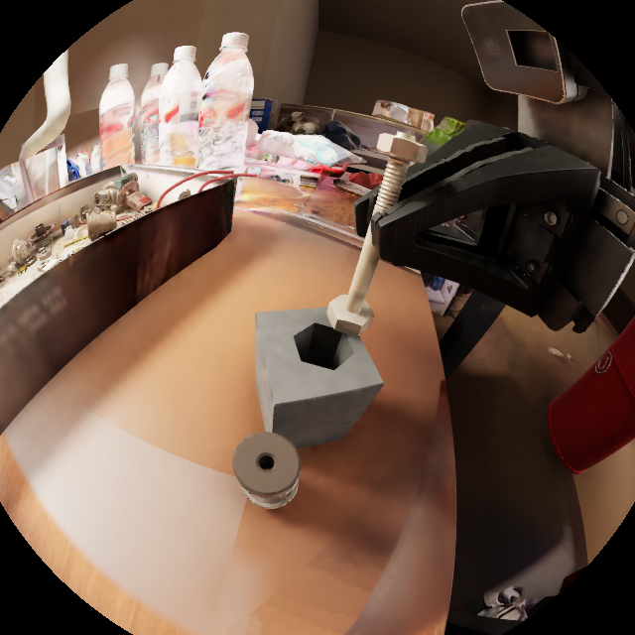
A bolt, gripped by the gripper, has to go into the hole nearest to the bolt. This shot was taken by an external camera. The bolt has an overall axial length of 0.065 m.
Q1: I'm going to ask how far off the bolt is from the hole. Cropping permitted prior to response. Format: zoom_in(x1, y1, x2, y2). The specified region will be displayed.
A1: zoom_in(190, 130, 440, 380)
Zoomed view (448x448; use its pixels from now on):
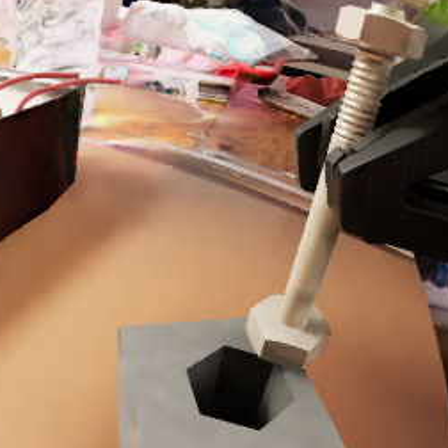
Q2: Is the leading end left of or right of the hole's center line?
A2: Right
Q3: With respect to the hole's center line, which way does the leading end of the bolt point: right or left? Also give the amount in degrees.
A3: 0°
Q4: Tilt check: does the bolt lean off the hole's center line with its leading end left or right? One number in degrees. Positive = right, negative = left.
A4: 0
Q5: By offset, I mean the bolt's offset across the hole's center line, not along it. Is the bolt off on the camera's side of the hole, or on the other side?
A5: the other side
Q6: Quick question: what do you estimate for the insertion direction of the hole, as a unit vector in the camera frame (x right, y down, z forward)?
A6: [-0.17, 0.72, 0.68]
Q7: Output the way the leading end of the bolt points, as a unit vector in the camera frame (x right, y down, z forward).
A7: [-0.17, 0.72, 0.68]
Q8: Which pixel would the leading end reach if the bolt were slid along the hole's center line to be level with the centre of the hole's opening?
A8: (284, 342)
